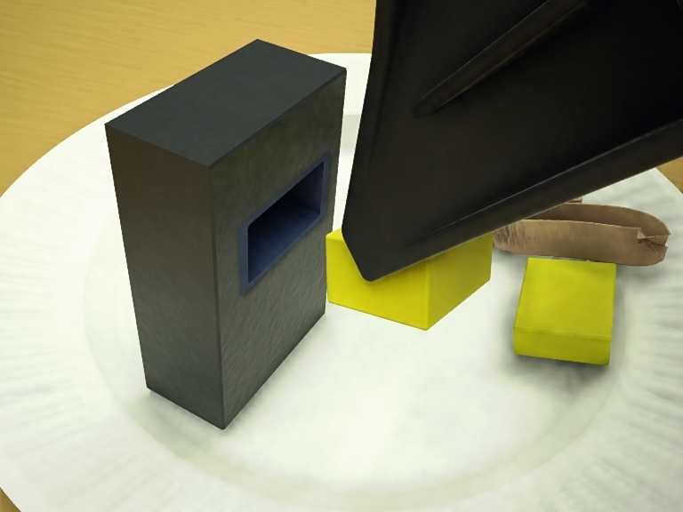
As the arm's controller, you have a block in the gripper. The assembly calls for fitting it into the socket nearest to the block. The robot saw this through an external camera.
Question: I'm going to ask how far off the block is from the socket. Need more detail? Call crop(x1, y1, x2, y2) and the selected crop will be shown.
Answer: crop(220, 10, 590, 380)
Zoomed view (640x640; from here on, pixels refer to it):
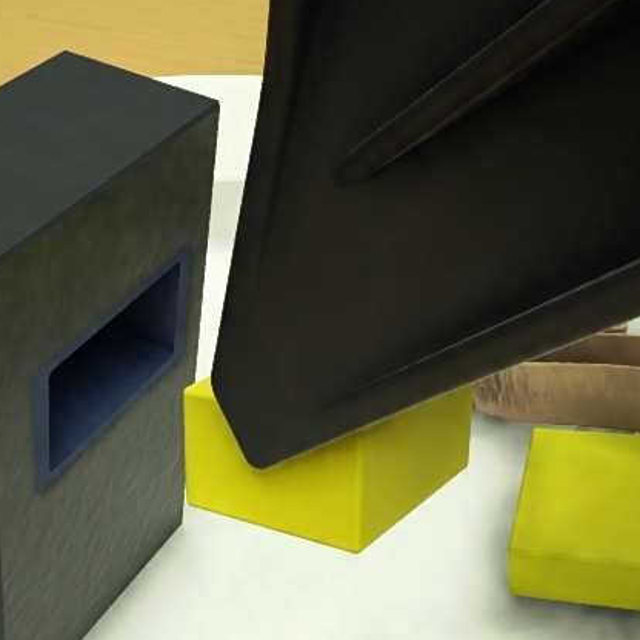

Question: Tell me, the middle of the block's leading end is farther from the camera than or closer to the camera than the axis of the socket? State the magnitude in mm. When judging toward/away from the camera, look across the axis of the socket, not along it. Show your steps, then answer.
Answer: Leading end at (251, 410), socket at (117, 363)
Gap along the axis ≈ 19.4 mm
Pushed straight in, it lands at (128, 359)
Its miss has a component of 8.4 px farther from the camera
Scale that way ≈ 3.02 px/mm
Offset = 8.4 / 3.02 = 2.8 mm
Answer: farther, 2.8 mm

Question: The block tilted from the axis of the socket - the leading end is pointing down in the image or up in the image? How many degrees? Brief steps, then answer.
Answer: Leading end at (251, 410)
20 mm back along its center line: (385, 441)
If it were straight, that would be at (388, 468)
The difference has a component of 23.3 px up in the image
At about 7.94 px/mm, that's 23.3 / 7.94 = 2.9 mm
Its rear end leans asin(2.9 / 20) = 8° that way, so its leading end points down in the image
Answer: down, 8 degrees

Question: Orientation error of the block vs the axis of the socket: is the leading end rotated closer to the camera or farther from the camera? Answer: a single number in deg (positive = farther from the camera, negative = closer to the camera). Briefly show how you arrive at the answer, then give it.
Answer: If it were straight, the block would be seen about 72° from end-on
It's seen about 59° from end-on
Its rear end leans 72 - 59 = 13° closer to the camera, so its leading end points farther from the camera
Answer: 13

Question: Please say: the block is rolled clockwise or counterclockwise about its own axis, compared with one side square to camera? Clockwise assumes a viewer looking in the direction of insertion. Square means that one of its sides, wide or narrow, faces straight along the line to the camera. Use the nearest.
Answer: counterclockwise

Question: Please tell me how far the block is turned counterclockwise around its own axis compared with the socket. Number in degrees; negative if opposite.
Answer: -13
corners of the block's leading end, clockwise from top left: (180, 387), (311, 324), (309, 430), (183, 506)
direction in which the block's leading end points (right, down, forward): [-0.82, -0.20, 0.54]
